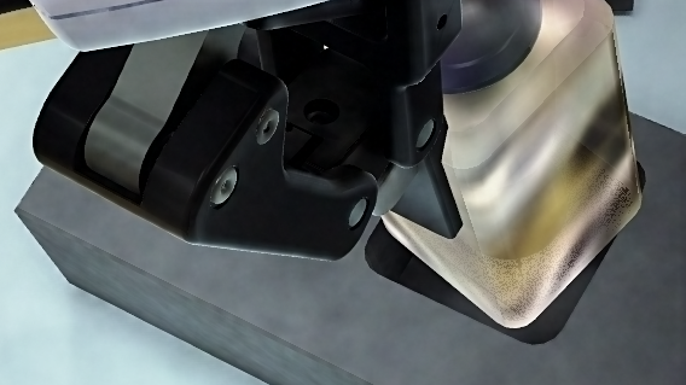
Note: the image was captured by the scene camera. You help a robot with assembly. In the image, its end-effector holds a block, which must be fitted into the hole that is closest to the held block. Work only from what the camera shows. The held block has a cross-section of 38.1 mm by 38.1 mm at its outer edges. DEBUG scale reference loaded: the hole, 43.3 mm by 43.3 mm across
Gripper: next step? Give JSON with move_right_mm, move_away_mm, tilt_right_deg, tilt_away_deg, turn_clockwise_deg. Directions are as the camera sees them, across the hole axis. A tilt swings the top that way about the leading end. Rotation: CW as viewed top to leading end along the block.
{"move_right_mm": -1.8, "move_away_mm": 0.5, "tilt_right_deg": -1, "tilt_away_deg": 2, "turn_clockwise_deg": -14}
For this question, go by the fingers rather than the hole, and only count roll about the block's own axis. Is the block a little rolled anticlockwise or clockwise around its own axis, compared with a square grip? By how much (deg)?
12 degrees clockwise
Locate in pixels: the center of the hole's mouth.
(503, 215)
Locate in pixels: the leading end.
(511, 210)
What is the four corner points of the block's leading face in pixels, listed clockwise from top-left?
(506, 86), (653, 198), (516, 340), (374, 221)
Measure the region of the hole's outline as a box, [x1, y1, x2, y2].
[353, 85, 656, 354]
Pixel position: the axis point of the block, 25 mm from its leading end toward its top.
(496, 155)
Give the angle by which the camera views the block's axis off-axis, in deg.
25
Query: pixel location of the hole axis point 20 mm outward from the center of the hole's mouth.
(489, 170)
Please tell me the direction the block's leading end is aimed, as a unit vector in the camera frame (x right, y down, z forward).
[0.23, 0.39, 0.89]
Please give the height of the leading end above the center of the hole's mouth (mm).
2.1
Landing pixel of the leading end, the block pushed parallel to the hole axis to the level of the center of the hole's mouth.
(513, 214)
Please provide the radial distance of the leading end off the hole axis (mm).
1.8
